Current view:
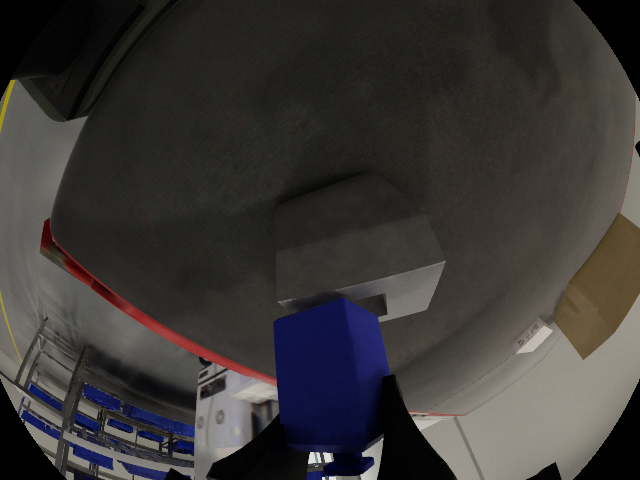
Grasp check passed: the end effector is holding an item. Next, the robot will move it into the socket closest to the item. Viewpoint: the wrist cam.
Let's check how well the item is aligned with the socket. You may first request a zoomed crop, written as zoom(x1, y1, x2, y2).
zoom(200, 210, 470, 480)
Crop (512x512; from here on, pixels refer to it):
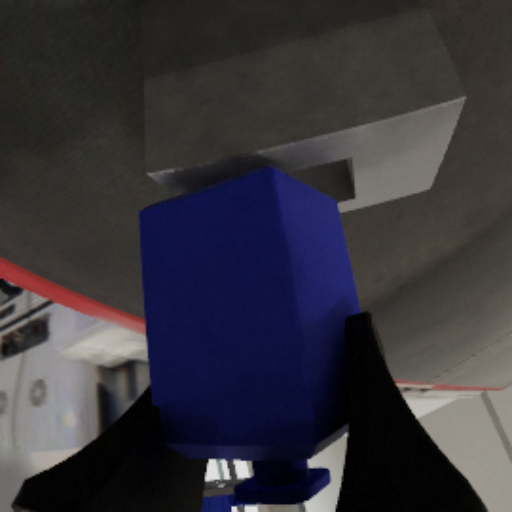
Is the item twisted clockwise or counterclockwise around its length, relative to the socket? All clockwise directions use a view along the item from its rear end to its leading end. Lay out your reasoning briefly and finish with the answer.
Across its leading end, its midline runs from (185, 220) to (306, 180)
Matched to the socket, that would run from (175, 215) to (312, 186)
So it's rolled about 18° counterclockwise
So: counterclockwise
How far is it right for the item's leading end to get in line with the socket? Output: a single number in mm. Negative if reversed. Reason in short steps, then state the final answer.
Leading end at (242, 202), socket at (287, 196)
Gap along the axis ≈ 5.4 mm
Pushed straight in, it lands at (240, 186)
Its miss has a component of 45.8 px left
Scale that way ≈ 3.02 px/mm
Offset = 45.8 / 3.02 = 15.2 mm
So: 15.2
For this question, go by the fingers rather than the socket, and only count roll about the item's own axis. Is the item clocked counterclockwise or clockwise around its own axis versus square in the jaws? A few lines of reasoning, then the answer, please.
Across its leading end, its midline runs from (185, 220) to (306, 180)
Square in the fingers, that would run from (179, 218) to (310, 183)
So it's rolled about 9° counterclockwise
So: counterclockwise
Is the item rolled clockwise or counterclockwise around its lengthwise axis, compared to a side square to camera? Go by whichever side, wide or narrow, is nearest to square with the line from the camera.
counterclockwise
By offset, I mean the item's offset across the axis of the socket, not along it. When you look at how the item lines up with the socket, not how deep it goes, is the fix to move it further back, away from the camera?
Yes
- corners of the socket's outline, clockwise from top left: (201, 190), (352, 157), (356, 198), (239, 223)
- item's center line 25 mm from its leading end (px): (253, 281)
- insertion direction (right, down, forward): [-0.11, -0.80, 0.58]
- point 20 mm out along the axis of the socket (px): (297, 251)
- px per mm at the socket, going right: 2.9
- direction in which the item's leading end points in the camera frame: [-0.12, -0.79, 0.60]
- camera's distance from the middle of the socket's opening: 16.2 cm
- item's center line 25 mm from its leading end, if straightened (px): (252, 281)
